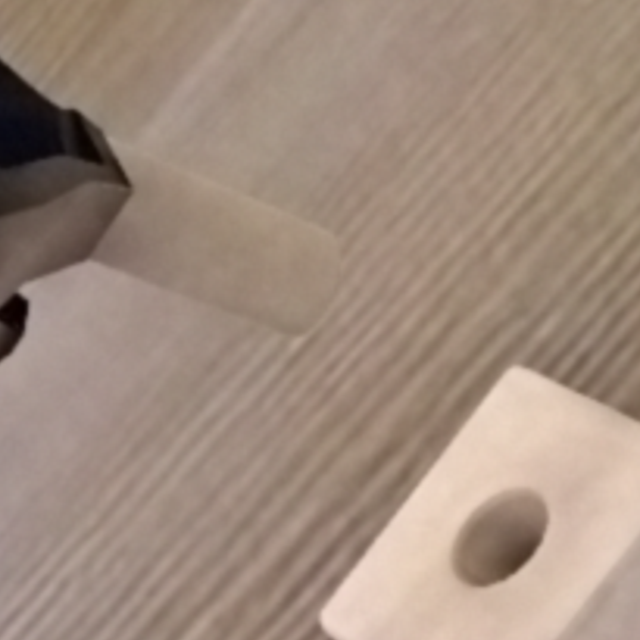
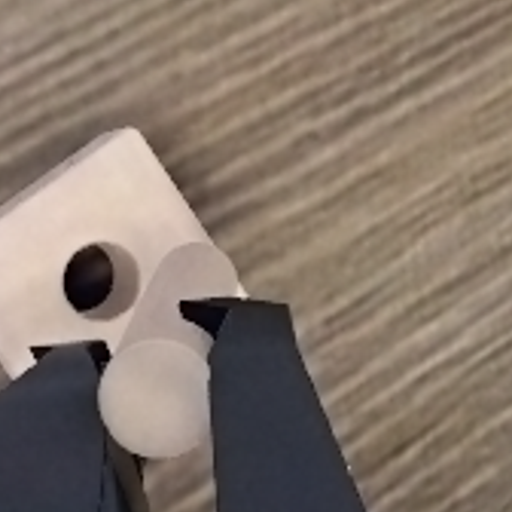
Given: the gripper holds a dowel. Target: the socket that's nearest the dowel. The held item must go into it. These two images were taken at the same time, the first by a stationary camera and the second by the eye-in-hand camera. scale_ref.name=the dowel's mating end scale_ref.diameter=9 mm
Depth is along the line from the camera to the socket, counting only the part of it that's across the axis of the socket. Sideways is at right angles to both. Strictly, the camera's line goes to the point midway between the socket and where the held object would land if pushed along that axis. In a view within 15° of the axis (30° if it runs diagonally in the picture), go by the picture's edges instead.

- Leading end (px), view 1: (309, 284)
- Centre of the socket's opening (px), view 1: (497, 534)
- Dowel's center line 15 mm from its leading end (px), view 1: (149, 219)
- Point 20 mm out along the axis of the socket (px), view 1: (363, 403)
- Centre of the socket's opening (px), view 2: (102, 281)
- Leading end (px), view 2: (196, 283)
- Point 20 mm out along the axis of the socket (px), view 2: (138, 289)
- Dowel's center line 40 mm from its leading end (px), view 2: (163, 364)
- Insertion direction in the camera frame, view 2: [-0.31, 0.07, 0.95]
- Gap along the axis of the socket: 32.0 mm
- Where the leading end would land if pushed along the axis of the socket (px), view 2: (129, 271)
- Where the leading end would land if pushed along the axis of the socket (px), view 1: (528, 506)

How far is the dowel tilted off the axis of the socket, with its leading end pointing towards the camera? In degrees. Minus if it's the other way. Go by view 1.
2

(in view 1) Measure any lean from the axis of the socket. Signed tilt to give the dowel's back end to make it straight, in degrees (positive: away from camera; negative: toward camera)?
-2°

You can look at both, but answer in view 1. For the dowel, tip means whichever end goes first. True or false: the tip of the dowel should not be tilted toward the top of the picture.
True

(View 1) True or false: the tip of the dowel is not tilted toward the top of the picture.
False

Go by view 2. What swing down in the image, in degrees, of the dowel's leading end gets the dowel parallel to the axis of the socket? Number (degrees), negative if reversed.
6

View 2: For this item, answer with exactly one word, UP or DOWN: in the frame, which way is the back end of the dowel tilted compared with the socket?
DOWN
